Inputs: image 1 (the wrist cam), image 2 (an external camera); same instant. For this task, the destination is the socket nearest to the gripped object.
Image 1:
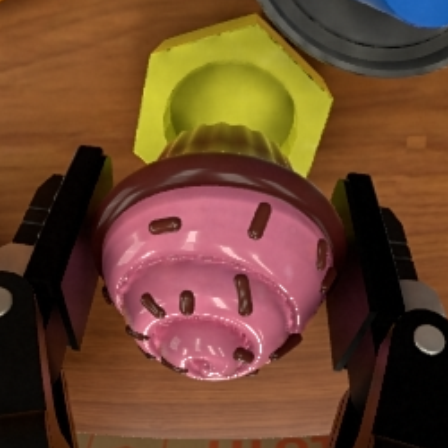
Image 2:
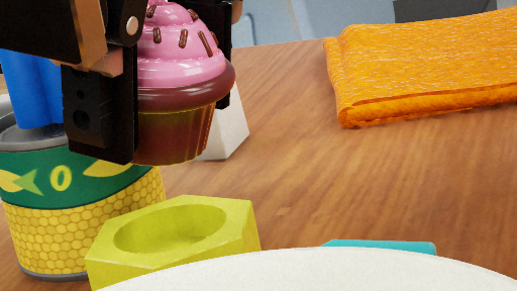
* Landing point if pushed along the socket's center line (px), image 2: (175, 227)
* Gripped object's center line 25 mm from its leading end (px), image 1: (217, 256)
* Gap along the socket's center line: 29.8 mm
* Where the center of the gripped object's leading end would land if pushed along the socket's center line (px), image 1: (229, 133)
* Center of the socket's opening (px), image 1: (230, 126)

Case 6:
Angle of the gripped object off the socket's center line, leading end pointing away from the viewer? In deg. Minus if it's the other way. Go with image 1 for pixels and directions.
-13

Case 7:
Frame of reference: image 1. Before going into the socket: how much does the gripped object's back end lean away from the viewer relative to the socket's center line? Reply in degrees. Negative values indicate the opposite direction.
13
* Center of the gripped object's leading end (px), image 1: (223, 177)
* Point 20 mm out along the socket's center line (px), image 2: (157, 174)
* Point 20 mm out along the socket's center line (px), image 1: (226, 153)
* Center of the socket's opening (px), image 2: (169, 227)

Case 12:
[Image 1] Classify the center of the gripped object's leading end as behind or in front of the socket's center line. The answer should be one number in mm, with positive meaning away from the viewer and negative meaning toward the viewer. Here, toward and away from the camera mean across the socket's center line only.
2.2

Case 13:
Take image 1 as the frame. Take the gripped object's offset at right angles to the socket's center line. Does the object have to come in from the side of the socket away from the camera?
Yes
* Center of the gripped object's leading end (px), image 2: (157, 147)

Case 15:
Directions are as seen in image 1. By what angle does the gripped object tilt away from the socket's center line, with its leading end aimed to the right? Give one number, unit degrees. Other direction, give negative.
-2

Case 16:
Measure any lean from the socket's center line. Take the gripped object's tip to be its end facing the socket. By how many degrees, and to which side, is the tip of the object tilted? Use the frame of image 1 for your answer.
2° to the left

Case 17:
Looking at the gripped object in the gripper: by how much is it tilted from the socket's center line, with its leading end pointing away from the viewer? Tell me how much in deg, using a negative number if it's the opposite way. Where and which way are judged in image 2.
6

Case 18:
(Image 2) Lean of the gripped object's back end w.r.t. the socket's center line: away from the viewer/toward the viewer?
Toward
